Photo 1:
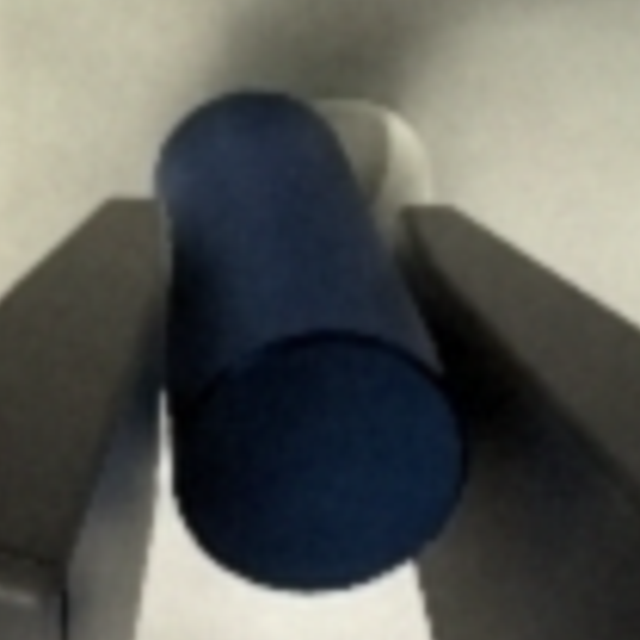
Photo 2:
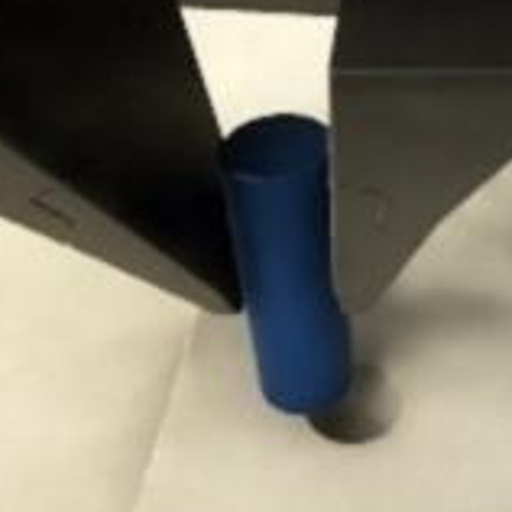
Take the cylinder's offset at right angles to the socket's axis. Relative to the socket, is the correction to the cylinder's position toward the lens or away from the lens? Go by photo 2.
Toward the lens
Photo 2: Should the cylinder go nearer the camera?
Yes
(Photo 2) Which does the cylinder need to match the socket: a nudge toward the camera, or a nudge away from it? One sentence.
It needs a nudge toward the camera.
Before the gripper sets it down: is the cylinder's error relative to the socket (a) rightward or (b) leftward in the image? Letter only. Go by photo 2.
b
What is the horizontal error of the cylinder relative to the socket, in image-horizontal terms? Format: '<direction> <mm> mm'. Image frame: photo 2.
left 8 mm
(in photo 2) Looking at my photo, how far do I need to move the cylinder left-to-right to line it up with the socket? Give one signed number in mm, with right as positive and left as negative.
+8 mm
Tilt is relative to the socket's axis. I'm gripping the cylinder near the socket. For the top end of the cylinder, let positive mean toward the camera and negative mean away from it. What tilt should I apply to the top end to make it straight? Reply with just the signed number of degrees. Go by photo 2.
-3
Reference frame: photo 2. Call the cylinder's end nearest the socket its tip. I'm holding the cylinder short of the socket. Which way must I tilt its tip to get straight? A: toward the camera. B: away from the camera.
A
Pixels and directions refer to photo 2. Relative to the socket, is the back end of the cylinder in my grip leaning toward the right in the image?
No
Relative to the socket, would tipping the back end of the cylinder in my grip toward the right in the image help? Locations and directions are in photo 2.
Yes
